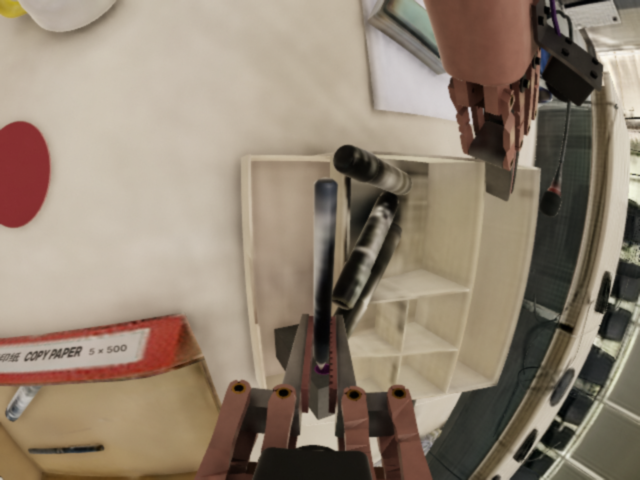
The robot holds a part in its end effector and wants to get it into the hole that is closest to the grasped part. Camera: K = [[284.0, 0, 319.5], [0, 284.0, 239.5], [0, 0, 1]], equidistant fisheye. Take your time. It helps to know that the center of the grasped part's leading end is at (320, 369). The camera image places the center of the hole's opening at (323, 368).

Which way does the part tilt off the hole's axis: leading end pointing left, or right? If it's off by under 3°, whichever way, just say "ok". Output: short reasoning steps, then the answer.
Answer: Leading end at (320, 369)
50 mm back along its center line: (322, 328)
If it were straight, that would be at (322, 308)
The difference has a component of 0.6 px right
At about 1.61 px/mm, that's 0.6 / 1.61 = 0.4 mm
Its rear end leans asin(0.4 / 50) = 0° that way
Answer: ok
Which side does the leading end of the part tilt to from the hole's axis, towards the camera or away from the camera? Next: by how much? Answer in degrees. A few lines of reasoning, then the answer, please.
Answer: If it were straight, the part would be seen about 52° from end-on
It's seen about 29° from end-on
Its rear end leans 52 - 29 = 23° towards the camera, so its leading end points away from the camera
Answer: away, 23°
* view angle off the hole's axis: 52°
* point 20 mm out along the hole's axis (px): (324, 346)
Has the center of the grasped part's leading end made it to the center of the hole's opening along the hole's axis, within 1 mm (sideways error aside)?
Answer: yes
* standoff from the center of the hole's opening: 0.3 mm
